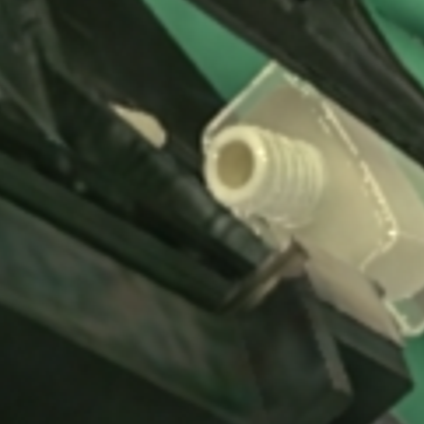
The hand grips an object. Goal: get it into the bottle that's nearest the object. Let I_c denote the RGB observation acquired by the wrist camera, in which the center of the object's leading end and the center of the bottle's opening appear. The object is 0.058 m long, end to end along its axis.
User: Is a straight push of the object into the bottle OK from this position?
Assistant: Yes. It's lined up and straight, so guide it straight in.
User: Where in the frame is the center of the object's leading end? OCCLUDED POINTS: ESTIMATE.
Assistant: (159, 137)
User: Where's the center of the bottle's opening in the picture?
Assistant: (234, 164)
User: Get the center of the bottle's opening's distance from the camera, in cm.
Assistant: 25.5 cm
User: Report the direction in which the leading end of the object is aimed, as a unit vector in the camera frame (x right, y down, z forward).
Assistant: [0.67, 0.30, 0.68]
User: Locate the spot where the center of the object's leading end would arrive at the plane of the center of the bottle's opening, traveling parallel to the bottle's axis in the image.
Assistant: (235, 165)
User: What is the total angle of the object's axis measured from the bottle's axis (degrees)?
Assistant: 2 degrees
